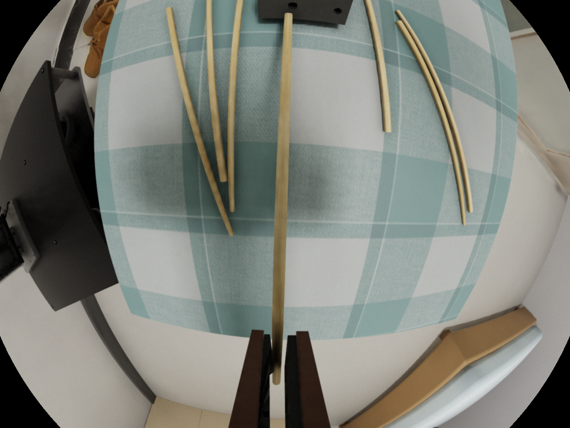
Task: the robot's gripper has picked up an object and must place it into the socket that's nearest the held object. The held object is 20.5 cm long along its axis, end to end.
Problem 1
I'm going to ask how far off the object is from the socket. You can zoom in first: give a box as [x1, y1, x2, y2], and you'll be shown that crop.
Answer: [260, 0, 360, 100]
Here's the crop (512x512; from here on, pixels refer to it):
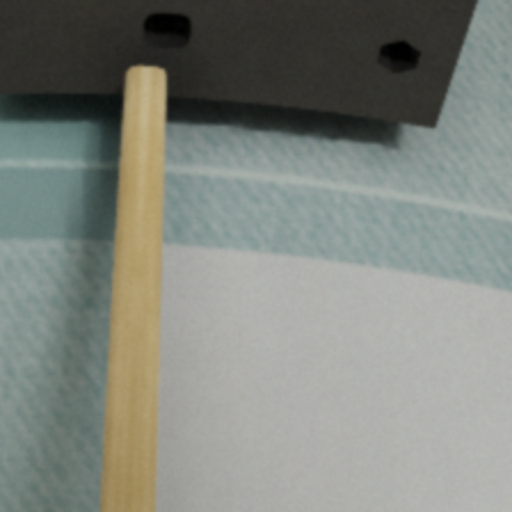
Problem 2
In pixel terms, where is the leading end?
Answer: (145, 79)
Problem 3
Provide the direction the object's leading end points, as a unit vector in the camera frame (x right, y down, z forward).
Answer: [0.03, -0.99, 0.11]
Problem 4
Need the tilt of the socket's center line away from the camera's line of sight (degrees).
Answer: 30°
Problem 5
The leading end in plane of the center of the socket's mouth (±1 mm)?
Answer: no
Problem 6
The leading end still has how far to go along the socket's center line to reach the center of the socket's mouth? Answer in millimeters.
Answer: 5.3 mm
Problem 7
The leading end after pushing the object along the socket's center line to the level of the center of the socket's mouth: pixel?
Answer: (146, 60)
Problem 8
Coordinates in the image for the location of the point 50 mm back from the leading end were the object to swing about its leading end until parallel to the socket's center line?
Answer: (135, 325)
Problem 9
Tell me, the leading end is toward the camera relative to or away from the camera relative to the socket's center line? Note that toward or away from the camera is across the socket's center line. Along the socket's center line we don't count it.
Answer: away
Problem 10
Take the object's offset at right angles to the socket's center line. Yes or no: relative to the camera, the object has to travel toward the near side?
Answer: Yes
